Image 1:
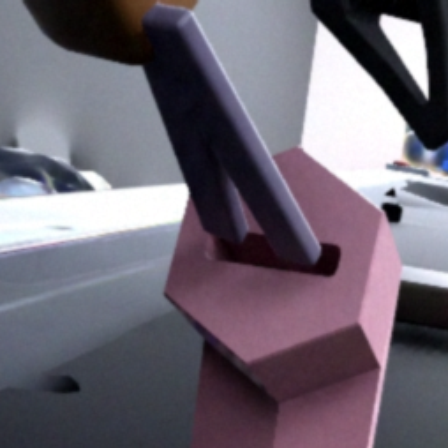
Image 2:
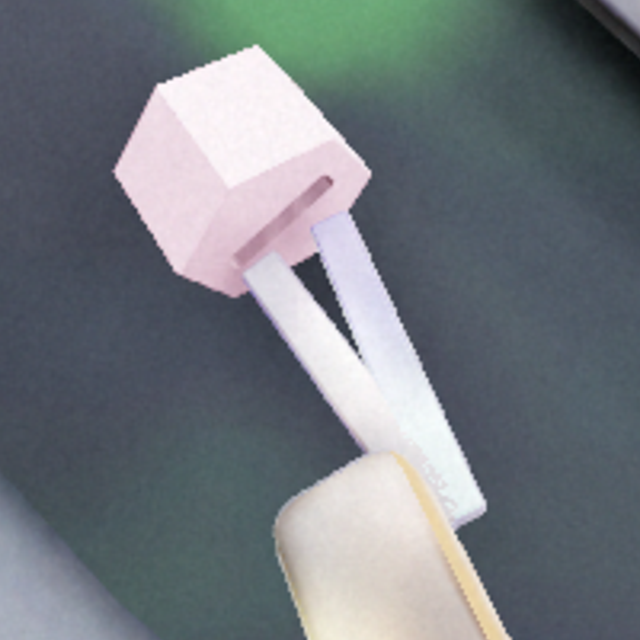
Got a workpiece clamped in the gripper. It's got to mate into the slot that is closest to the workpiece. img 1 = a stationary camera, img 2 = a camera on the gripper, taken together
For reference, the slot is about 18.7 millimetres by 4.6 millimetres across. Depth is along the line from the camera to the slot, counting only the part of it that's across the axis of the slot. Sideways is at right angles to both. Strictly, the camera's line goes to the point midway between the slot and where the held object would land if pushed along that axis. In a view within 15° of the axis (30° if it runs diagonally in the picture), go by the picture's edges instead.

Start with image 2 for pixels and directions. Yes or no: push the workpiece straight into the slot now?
No. Swing the workpiece's back end 8.4° right and 9.4° farther from the camera, pivoting on its leading end. Twist it 11.5° counterclockwise, as seen from its back end. Then guide it straight in.
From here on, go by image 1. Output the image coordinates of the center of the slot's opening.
(272, 252)
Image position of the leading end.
(265, 245)
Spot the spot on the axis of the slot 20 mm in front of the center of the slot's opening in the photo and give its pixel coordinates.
(233, 187)
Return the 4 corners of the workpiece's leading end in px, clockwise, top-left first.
(217, 221), (325, 252), (315, 270), (206, 238)
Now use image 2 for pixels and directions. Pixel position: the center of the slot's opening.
(281, 221)
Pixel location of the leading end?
(294, 240)
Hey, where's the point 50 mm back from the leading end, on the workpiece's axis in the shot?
(479, 615)
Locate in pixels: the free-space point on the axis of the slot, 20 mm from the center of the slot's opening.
(364, 333)
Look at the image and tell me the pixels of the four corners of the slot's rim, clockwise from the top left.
(224, 262), (324, 172), (336, 182), (239, 269)
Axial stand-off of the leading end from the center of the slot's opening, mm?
3.3 mm
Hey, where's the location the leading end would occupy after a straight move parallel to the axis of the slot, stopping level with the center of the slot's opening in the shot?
(281, 223)
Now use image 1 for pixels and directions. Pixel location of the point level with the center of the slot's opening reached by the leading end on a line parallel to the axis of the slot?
(270, 254)
